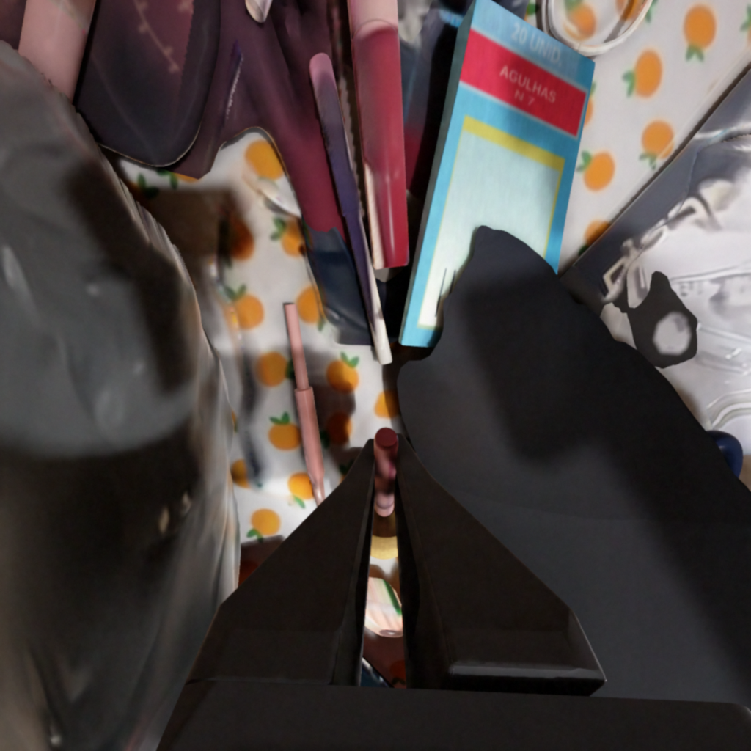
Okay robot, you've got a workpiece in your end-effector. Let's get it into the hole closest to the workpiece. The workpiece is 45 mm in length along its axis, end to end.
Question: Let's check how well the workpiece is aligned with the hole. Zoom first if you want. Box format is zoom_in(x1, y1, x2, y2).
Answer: zoom_in(330, 450, 440, 560)
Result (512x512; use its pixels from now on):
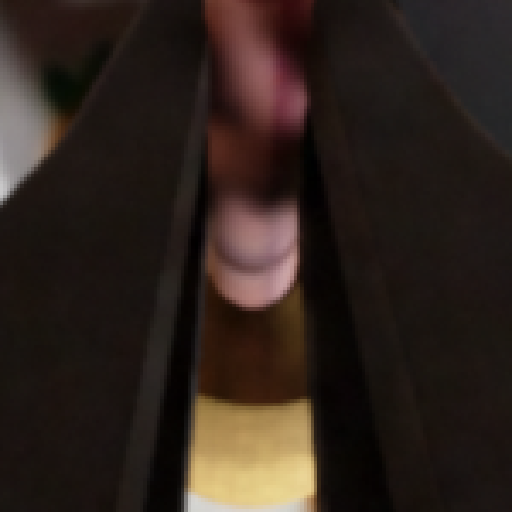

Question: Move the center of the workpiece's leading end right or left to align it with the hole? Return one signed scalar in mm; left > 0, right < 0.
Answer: -0.3

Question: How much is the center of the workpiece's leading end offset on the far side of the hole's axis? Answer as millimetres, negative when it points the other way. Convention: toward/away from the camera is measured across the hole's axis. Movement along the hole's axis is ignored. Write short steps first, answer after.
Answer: Leading end at (250, 257), hole at (254, 245)
Gap along the axis ≈ 6.5 mm
Pushed straight in, it lands at (248, 292)
Its miss has a component of 47.4 px toward the camera
Scale that way ≈ 10.16 px/mm
Offset = 47.4 / 10.16 = 4.7 mm
Answer: -4.7
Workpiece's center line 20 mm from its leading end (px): (256, 135)
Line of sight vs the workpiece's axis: 27°
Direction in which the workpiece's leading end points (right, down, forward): [0.00, 0.79, 0.61]
